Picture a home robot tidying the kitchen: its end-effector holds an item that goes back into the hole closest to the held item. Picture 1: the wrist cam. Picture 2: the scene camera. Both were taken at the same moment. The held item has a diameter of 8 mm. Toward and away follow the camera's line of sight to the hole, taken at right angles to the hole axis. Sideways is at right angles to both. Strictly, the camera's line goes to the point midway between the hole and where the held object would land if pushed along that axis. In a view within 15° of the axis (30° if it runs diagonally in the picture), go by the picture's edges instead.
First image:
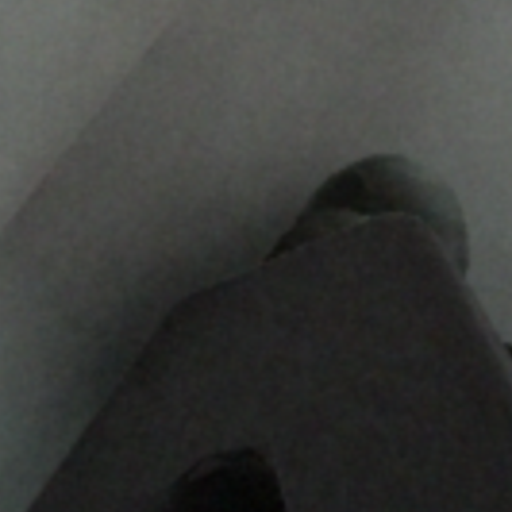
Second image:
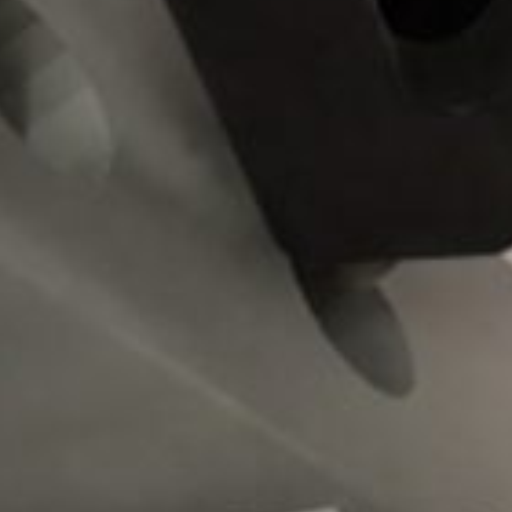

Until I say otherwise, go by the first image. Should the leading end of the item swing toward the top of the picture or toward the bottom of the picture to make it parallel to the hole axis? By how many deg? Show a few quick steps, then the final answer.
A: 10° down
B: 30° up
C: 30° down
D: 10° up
Leading end at (322, 278)
10 mm back along its center line: (417, 360)
If it were straight, that would be at (442, 330)
The difference has a component of 36.6 px toward the bottom of the picture
At about 20.97 px/mm, that's 36.6 / 20.97 = 1.7 mm
Its tail end leans asin(1.7 / 10) = 10° that way, so its leading end points toward the top of the picture
Answer: A
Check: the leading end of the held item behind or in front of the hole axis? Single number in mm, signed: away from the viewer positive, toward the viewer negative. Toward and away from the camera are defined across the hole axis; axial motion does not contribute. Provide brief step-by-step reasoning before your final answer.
The first image: leading end at (322, 278), hole at (376, 271)
The second image: leading end at (328, 238), hole at (351, 307)
Let g be the gap along the axis, d the offset away from the first image's camera, and s the offset downward in the first image
s ≈ 1.5 mm
In the first image it looks -2.4 mm out along the axis: 0.64 g + 0.76 d - 0.01 s = -2.4
In the second image it looks 1.1 mm out along the axis: 0.94 g - 0.14 d - 0.32 s = 1.1
Solving: g = 1.1 mm, d = -4.0 mm
Answer: -4.0
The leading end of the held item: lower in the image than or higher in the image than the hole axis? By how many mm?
lower, 1.5 mm
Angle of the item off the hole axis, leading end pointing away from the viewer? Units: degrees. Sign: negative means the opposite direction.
3
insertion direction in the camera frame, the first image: [-0.54, -0.13, 0.83]
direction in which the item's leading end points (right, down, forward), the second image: [-0.69, 0.54, 0.47]
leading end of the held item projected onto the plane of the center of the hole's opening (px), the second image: (314, 247)
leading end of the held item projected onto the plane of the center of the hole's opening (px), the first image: (310, 272)
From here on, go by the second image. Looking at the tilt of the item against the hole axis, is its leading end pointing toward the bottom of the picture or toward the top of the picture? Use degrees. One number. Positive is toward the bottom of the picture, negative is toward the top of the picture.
7
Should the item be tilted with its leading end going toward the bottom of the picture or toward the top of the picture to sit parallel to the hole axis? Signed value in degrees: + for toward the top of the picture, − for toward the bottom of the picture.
7
